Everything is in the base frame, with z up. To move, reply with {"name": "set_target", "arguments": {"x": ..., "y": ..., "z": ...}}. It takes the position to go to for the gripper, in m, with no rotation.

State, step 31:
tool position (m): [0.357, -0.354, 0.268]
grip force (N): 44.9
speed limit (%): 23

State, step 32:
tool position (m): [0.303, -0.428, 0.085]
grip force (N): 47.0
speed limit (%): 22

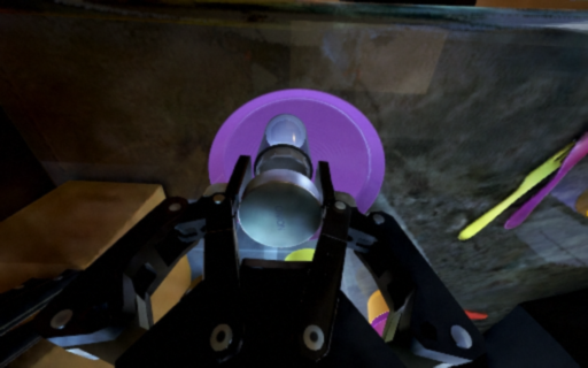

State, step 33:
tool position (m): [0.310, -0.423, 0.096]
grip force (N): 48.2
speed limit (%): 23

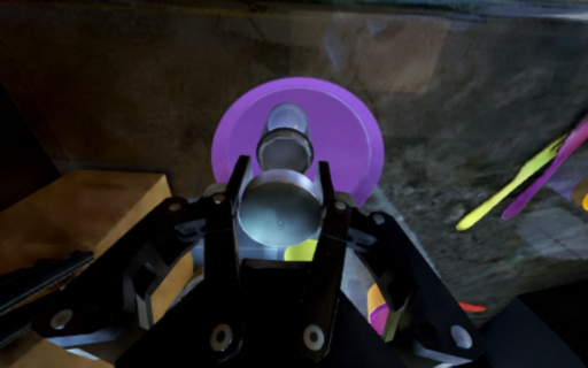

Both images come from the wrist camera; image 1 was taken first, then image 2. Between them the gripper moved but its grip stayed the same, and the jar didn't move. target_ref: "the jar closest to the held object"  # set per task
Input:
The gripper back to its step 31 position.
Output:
{"name": "set_target", "arguments": {"x": 0.357, "y": -0.354, "z": 0.268}}
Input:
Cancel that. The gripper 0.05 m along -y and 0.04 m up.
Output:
{"name": "set_target", "arguments": {"x": 0.310, "y": -0.473, "z": 0.136}}
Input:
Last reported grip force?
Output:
48.2 N
